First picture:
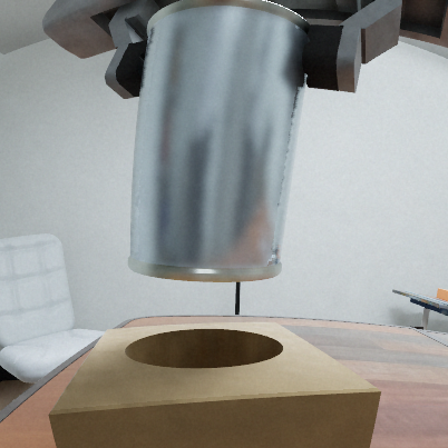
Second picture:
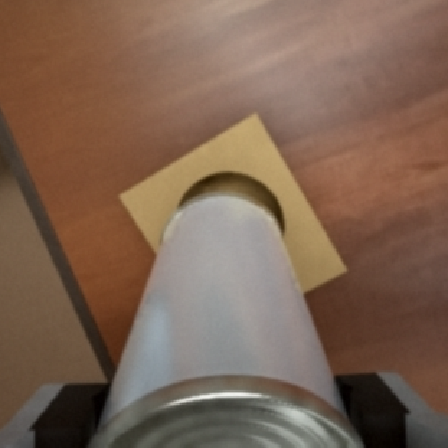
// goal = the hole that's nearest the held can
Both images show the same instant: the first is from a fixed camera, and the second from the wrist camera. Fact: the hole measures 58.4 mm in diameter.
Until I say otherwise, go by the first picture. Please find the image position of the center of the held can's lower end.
(204,264)
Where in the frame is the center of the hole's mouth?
(204,344)
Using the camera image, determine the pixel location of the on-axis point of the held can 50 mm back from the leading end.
(217,125)
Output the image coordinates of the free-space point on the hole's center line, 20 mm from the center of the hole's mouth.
(204,290)
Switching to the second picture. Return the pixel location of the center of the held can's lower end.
(222,247)
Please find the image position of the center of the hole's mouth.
(229,226)
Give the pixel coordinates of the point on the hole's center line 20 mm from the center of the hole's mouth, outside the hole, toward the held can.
(224,240)
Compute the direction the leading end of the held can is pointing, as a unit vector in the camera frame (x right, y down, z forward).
[-0.05, -0.30, 0.95]
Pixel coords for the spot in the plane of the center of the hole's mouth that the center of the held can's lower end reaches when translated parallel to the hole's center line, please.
(229,226)
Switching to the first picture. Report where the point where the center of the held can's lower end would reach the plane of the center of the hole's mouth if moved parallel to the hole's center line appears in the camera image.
(204,344)
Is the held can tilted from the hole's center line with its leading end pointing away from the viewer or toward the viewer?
away
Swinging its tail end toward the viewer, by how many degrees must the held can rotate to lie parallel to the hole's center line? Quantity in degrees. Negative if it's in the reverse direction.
-11
